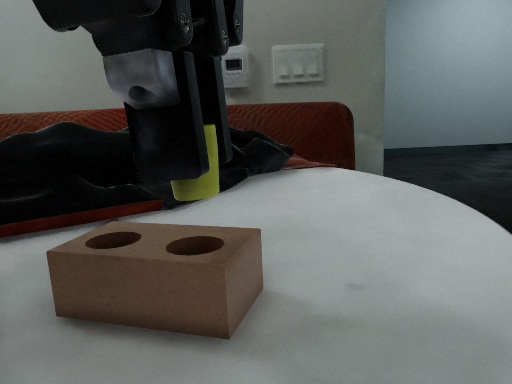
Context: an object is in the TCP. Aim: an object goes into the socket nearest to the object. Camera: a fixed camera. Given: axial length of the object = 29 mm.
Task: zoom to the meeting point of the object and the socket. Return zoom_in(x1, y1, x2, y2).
zoom_in(140, 170, 260, 290)
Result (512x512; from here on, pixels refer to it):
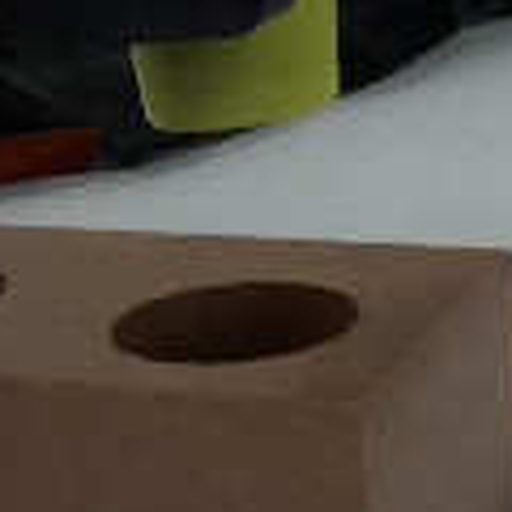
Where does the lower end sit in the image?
[243, 110]
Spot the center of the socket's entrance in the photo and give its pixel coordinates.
[235, 320]
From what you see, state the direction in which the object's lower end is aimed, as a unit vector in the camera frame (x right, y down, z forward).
[0.10, 0.97, 0.21]
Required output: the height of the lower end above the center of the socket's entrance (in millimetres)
16 mm
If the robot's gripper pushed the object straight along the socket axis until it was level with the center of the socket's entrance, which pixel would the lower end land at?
[258, 300]
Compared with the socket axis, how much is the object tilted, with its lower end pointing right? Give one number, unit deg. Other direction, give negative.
3
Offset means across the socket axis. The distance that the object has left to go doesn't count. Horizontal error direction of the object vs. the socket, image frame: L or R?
R
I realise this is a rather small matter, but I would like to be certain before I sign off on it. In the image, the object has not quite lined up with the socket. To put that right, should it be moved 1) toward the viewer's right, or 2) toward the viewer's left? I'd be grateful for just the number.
2
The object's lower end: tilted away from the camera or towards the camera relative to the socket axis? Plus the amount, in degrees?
towards, 1°
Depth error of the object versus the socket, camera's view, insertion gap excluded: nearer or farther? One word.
farther
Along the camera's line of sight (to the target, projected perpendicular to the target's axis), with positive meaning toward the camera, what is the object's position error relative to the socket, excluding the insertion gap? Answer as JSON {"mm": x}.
{"mm": -5}
